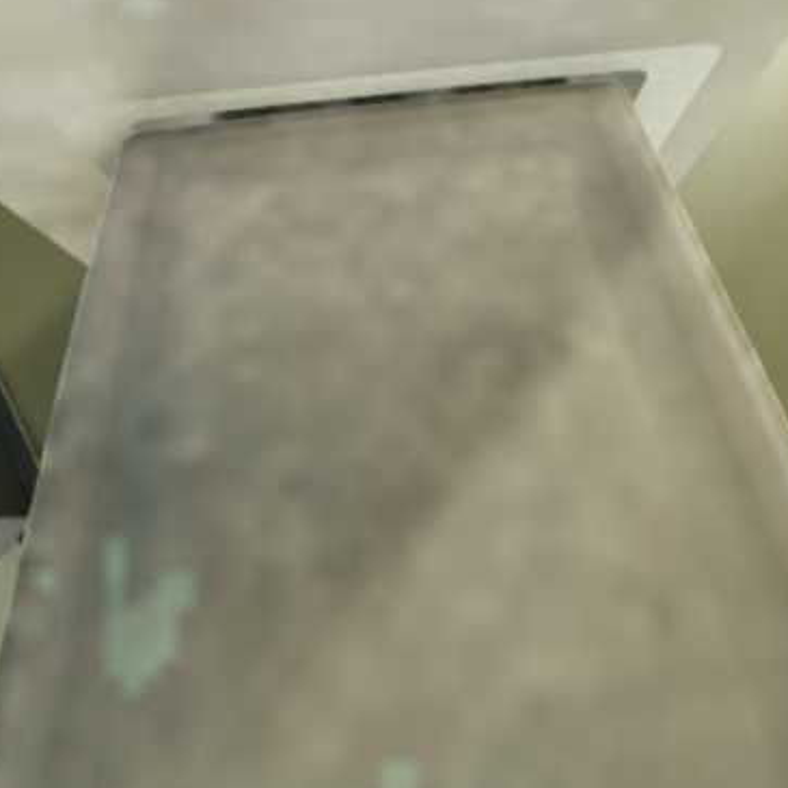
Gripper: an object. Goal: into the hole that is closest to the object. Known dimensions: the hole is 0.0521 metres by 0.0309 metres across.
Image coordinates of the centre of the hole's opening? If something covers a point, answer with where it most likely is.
(396, 156)
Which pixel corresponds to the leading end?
(385, 181)
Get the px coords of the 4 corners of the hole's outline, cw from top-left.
(124, 120), (652, 66), (593, 182), (203, 224)
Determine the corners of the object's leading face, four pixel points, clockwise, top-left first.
(119, 124), (624, 66), (588, 225), (190, 275)
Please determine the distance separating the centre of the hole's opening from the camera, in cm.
8.5 cm
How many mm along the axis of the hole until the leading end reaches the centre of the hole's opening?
3.3 mm
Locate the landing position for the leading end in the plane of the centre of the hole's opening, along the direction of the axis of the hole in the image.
(382, 153)
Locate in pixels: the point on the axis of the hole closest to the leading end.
(399, 184)
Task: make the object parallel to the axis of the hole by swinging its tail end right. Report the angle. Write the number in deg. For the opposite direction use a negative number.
-1.1
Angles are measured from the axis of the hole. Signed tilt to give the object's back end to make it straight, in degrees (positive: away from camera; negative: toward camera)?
+13.1°
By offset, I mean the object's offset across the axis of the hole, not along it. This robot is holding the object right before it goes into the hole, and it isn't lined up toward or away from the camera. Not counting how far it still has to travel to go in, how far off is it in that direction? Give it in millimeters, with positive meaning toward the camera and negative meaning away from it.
+1.2 mm
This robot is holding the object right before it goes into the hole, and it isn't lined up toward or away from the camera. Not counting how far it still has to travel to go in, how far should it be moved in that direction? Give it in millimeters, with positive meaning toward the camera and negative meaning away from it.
-1.2 mm
